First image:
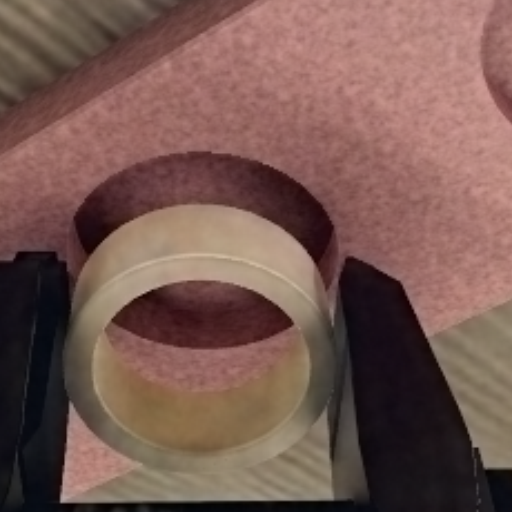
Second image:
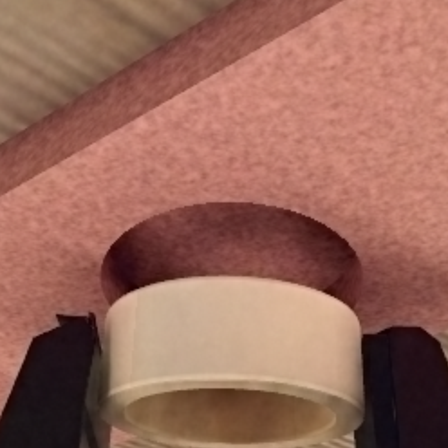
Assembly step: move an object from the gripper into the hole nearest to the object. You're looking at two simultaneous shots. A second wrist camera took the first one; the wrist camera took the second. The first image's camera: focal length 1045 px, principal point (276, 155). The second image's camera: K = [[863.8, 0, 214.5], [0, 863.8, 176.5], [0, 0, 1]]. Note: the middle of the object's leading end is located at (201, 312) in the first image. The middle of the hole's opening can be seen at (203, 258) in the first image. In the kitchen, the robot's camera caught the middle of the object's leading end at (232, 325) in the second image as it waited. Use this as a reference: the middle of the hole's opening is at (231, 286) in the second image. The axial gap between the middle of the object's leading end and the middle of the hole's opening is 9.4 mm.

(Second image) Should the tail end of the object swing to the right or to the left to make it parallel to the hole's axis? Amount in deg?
1.1° right

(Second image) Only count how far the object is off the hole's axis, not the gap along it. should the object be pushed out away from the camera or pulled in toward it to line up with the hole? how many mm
pushed out away from the camera, 2.8 mm

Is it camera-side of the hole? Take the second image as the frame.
Yes.

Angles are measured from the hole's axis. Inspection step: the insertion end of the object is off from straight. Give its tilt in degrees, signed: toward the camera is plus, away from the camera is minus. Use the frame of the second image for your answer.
11.4°
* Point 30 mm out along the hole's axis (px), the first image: (199, 405)
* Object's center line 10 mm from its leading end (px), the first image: (201, 351)
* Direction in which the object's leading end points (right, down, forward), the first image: [-0.06, -0.45, 0.89]
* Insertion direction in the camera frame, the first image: [-0.03, -0.62, 0.78]
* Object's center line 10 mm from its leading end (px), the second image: (231, 386)
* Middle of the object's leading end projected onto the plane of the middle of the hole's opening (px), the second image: (232, 276)
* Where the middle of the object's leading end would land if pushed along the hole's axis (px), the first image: (202, 270)

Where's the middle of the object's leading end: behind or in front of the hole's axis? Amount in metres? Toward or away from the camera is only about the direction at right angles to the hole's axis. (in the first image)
0.0028 m behind

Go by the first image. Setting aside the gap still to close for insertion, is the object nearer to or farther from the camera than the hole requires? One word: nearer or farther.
farther
